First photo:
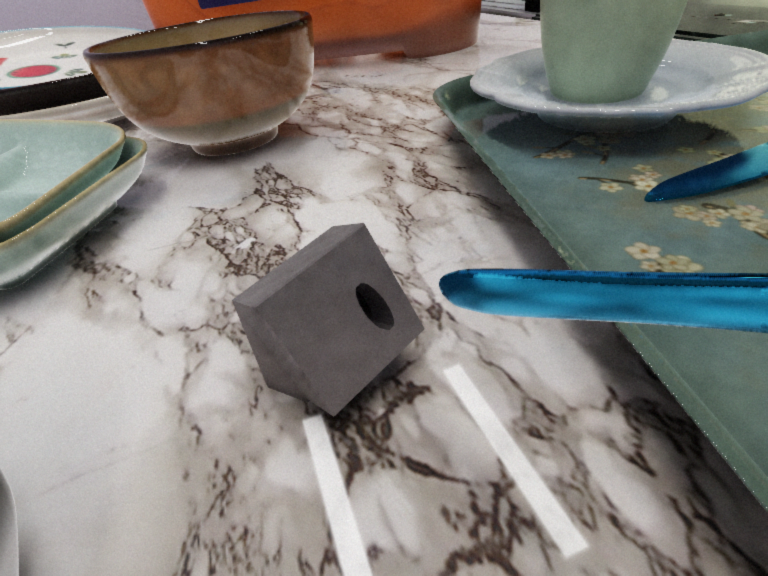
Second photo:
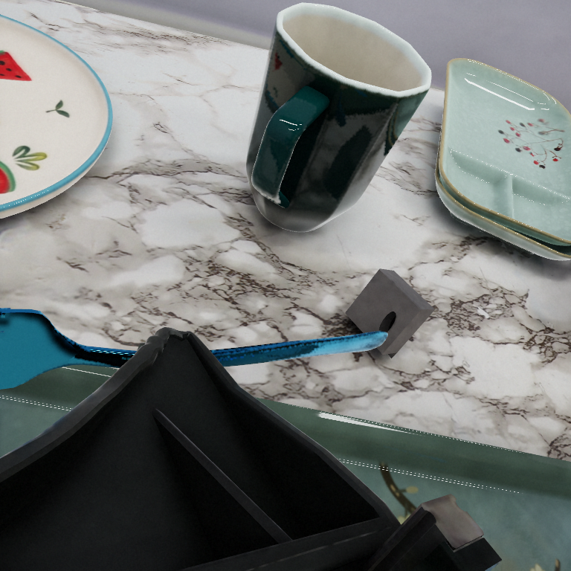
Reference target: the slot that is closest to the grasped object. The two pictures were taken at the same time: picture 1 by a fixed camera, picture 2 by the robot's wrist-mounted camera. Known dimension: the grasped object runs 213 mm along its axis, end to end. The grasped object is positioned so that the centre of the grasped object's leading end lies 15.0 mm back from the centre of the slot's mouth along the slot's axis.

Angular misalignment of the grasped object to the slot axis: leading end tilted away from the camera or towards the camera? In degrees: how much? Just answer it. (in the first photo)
Towards, 0.5°
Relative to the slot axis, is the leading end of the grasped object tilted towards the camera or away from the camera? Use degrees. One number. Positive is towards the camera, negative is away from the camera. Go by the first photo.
0.5
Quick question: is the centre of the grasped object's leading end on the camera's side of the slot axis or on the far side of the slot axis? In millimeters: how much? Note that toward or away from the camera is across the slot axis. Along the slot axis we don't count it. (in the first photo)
Far side, 7.7 mm
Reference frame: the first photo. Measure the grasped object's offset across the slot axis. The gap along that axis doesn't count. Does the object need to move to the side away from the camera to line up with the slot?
No
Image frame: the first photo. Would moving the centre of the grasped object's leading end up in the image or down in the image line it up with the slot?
Down
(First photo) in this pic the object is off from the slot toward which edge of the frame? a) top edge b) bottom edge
a
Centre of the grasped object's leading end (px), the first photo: (443, 290)
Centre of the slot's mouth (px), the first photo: (375, 307)
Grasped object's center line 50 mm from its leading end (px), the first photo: (694, 315)
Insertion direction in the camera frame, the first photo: [-0.54, -0.07, 0.84]
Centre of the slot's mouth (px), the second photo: (387, 323)
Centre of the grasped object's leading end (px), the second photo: (384, 339)
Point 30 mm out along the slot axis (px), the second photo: (357, 324)
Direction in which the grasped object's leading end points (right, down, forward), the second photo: [0.64, 0.03, 0.76]
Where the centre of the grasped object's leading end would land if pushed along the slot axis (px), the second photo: (398, 337)
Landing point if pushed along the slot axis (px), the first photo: (404, 286)
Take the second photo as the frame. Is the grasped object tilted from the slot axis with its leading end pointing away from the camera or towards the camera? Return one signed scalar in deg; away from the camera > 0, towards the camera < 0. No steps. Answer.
0.4
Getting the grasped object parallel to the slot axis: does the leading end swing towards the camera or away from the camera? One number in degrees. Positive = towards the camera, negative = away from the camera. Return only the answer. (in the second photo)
0.4
